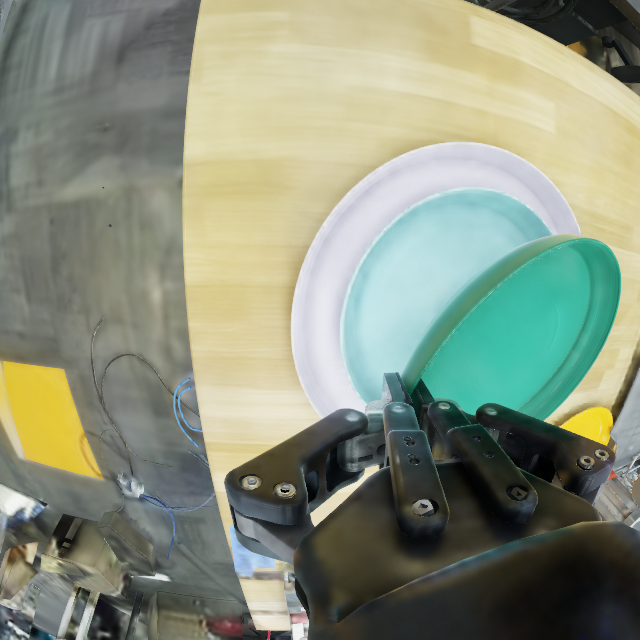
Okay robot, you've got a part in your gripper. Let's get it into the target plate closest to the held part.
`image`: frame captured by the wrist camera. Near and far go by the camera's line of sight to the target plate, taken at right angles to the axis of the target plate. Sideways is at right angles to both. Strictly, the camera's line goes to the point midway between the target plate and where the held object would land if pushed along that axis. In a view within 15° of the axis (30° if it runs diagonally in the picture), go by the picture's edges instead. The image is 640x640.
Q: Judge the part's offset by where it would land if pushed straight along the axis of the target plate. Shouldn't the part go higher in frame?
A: Yes
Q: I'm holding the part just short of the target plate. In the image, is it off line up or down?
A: down
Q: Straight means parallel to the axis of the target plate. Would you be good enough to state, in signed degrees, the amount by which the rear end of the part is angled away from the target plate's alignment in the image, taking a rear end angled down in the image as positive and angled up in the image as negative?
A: +7°
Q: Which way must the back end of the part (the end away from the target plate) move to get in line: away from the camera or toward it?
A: Toward it
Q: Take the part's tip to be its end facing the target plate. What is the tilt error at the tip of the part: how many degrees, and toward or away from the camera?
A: 16° toward the camera
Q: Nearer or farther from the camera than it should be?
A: farther
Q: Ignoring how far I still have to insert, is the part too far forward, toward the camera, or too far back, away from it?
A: It's too far back.
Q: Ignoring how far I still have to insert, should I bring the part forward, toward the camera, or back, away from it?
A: I should bring it forward.
